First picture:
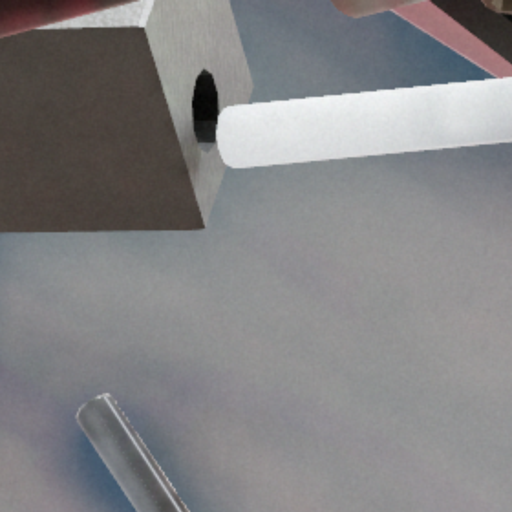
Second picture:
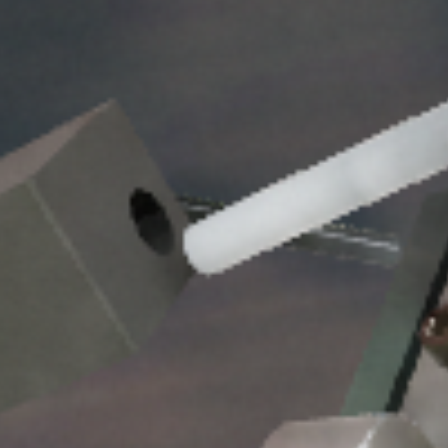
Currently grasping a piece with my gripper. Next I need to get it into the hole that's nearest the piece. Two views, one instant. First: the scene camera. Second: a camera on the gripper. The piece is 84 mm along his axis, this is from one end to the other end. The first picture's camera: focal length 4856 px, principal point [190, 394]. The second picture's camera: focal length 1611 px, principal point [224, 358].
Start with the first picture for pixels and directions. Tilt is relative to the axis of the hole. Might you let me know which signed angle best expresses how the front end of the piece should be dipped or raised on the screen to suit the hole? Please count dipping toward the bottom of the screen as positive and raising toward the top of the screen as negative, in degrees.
-4.2°

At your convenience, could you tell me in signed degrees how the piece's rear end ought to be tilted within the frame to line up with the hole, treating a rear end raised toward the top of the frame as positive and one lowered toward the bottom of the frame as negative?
-4.2°

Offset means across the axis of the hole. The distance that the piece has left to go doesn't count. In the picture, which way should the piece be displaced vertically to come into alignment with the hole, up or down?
Up

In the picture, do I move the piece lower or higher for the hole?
Move it higher in the picture.

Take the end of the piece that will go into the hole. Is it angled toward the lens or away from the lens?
Away from the lens

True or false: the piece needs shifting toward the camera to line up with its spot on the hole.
False

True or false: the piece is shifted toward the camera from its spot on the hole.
True

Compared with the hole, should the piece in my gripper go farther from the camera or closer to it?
It should go farther from the camera.
